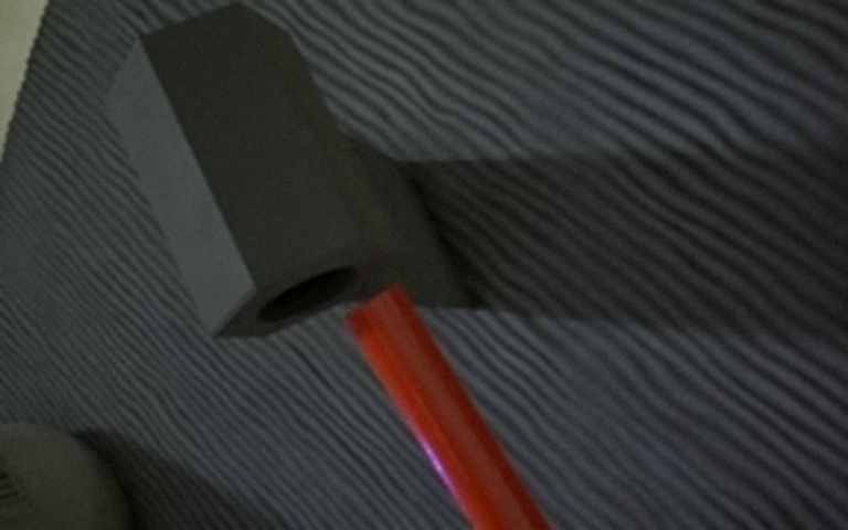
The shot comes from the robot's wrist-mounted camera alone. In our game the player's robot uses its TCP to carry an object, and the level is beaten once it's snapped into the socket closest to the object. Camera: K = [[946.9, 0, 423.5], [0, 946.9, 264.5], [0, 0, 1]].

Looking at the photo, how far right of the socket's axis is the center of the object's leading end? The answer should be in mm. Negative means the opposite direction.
5.7
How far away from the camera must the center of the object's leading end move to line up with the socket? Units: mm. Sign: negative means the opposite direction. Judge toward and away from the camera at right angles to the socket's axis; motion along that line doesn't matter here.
0.9
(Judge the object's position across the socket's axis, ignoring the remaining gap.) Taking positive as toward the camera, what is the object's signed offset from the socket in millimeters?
+0.9 mm
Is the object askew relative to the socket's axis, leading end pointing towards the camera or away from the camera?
towards
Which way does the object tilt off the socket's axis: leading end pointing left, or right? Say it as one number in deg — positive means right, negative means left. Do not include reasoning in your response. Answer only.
-6
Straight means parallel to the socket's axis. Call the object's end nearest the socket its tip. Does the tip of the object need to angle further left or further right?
Further right
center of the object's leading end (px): (369, 300)
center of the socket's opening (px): (309, 294)
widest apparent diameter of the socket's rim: 116 px
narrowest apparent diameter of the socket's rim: 30 px
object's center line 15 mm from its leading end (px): (441, 415)
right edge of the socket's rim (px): (361, 269)
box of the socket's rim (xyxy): [256, 265, 361, 322]
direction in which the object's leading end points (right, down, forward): [-0.53, -0.85, -0.01]
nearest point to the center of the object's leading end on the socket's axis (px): (324, 324)
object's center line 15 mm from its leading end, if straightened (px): (430, 423)
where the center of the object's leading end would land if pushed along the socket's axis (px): (354, 270)
